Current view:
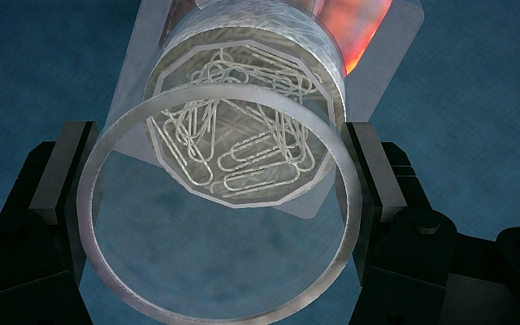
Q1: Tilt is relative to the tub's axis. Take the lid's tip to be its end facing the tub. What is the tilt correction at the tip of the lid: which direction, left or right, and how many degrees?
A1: Right, 7°
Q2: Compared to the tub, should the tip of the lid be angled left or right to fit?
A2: Right.
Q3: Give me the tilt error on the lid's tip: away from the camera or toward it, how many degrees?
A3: Away from the camera, 8°
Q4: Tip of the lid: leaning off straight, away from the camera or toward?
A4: Away
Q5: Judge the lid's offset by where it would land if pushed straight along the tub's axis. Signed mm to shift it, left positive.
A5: -0.9 mm
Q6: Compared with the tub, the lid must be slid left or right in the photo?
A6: Right
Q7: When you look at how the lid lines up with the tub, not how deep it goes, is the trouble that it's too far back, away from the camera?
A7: No
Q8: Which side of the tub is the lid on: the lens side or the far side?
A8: the lens side
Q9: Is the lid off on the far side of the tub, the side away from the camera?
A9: No
